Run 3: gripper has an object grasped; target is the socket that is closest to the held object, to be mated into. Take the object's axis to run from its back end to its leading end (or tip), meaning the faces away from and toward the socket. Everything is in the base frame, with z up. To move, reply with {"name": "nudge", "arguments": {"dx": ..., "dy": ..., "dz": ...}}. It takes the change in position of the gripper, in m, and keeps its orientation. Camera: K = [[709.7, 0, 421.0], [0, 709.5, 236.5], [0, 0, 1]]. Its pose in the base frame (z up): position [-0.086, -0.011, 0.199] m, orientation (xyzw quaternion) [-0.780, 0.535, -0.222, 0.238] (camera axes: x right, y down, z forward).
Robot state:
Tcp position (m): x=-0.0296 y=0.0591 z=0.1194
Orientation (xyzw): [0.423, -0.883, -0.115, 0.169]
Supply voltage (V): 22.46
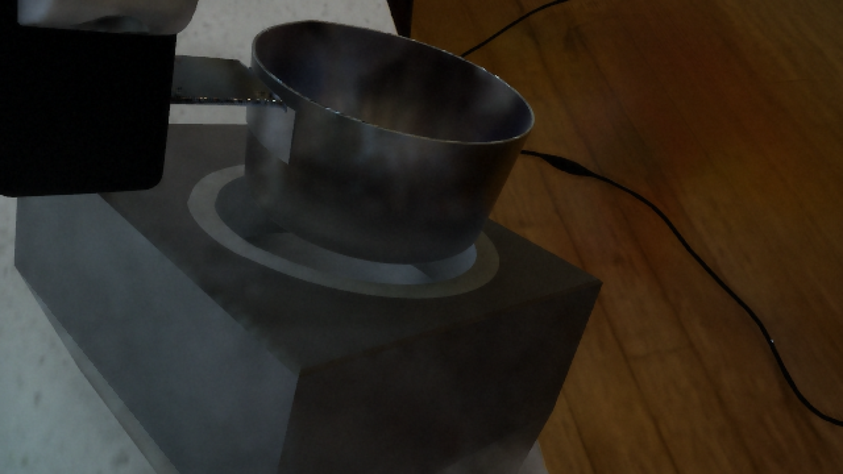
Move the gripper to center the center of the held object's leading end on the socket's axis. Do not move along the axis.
{"name": "nudge", "arguments": {"dx": -0.0028, "dy": 0.0014, "dz": 0.0017}}
